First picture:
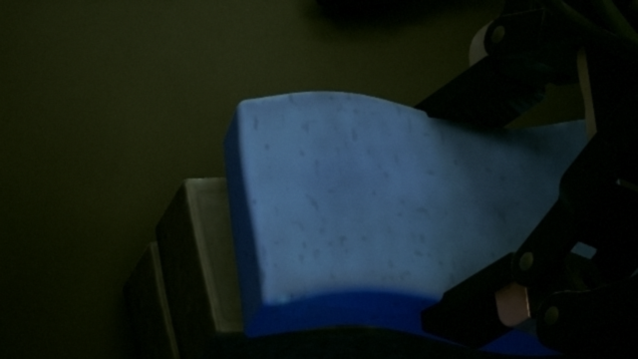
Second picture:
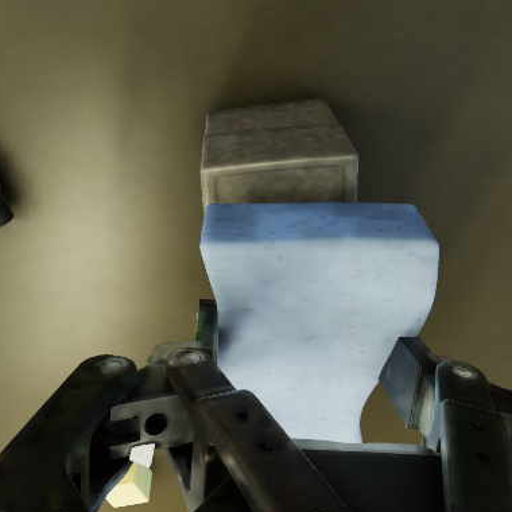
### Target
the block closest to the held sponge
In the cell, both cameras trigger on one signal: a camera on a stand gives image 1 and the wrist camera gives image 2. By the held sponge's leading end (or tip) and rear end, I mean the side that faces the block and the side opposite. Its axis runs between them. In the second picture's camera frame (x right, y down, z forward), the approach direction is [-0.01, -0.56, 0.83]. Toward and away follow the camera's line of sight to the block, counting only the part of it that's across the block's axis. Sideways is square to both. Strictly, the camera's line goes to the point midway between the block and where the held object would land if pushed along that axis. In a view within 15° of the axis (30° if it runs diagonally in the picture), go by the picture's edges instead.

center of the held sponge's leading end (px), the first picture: (420, 245)
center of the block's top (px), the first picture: (408, 249)
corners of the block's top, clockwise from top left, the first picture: (181, 175), (579, 168), (626, 321), (215, 340)
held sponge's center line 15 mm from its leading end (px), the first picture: (437, 218)
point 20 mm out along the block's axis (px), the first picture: (434, 214)
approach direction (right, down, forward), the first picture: [-0.33, 0.50, 0.80]
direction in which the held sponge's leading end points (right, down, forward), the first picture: [-0.26, 0.52, 0.81]
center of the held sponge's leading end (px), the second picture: (293, 320)
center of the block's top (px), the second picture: (284, 307)
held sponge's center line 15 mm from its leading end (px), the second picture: (297, 353)
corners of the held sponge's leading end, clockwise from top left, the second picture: (208, 190), (431, 203), (349, 405), (199, 399)
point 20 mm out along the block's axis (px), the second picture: (290, 348)
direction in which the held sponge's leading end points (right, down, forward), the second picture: [0.00, -0.62, 0.79]
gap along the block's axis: 7.2 mm
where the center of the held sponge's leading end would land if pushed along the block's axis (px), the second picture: (290, 306)
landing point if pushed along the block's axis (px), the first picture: (411, 257)
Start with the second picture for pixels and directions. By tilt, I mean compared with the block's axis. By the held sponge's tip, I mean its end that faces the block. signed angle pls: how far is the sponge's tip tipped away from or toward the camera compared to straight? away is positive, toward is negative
-4°
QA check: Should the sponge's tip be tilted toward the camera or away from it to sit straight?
The tip should be tilted 4° away from the camera.
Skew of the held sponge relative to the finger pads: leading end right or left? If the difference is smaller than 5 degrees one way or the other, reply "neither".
neither
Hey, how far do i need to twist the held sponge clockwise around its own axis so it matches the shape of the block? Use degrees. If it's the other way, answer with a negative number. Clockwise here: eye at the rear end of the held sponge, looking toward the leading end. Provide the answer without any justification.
-9
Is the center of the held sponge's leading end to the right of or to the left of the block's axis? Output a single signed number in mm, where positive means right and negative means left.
2.6
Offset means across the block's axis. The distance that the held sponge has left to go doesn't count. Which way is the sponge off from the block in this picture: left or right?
right
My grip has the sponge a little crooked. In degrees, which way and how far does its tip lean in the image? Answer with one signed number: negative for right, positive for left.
-2°
